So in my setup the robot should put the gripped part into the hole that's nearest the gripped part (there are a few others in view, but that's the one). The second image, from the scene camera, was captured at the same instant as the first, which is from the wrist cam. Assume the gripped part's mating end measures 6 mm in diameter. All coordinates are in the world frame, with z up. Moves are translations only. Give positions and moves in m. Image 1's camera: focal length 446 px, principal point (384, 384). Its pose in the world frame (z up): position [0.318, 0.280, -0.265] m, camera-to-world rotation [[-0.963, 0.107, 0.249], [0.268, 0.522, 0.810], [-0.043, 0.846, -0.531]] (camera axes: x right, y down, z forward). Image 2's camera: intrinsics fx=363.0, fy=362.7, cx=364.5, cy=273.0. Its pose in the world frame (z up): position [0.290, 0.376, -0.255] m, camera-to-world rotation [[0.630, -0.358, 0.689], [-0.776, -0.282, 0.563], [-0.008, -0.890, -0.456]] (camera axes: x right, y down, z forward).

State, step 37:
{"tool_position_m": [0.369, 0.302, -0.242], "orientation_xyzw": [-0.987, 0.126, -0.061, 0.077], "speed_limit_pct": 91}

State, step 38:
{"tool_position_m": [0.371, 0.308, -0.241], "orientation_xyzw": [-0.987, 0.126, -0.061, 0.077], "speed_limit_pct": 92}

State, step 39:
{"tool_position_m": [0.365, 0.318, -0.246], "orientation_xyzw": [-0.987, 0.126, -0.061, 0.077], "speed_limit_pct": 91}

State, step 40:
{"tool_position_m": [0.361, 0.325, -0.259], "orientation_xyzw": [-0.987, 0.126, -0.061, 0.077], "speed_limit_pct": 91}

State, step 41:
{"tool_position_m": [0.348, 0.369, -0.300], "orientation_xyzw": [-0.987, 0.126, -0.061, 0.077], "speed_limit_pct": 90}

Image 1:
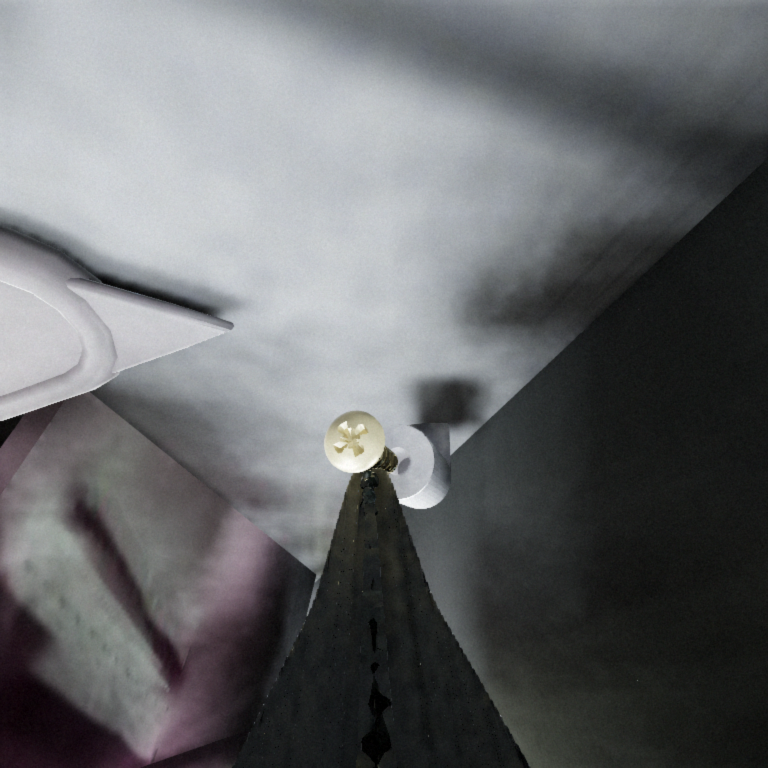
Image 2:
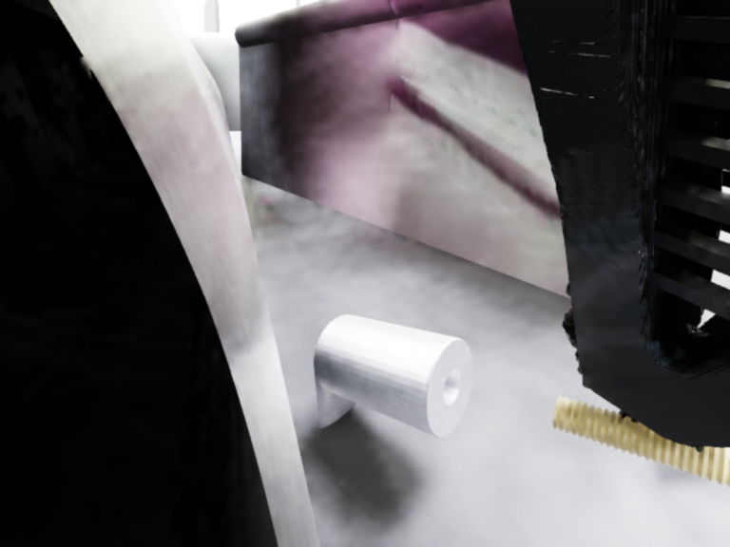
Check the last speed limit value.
90%
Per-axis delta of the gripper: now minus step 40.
[-0.013, 0.044, -0.041]
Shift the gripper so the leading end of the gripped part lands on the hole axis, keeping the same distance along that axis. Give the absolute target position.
[0.351, 0.368, -0.304]
